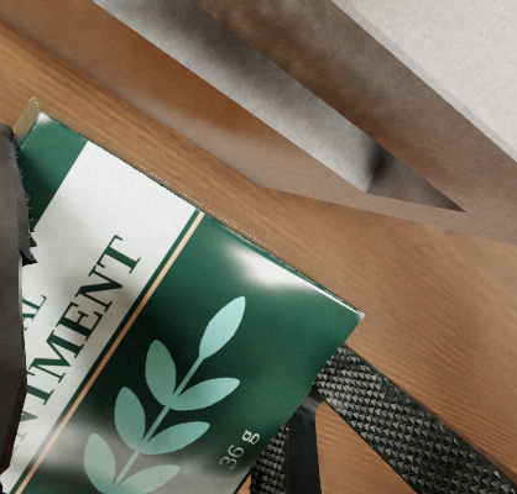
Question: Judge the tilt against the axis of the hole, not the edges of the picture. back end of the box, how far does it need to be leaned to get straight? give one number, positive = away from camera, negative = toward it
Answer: -7°
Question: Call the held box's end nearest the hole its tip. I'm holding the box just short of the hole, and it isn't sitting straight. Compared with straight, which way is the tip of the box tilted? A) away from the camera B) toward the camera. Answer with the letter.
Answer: B
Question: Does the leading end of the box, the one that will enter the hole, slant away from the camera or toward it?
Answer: toward
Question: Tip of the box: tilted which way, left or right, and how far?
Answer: 4° to the right
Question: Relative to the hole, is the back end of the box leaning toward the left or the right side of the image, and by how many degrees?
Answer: Toward the left side, 4 degrees
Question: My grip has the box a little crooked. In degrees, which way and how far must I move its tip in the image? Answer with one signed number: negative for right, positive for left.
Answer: 4°
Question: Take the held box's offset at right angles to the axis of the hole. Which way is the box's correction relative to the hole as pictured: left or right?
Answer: Right
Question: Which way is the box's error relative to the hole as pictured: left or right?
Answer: Left
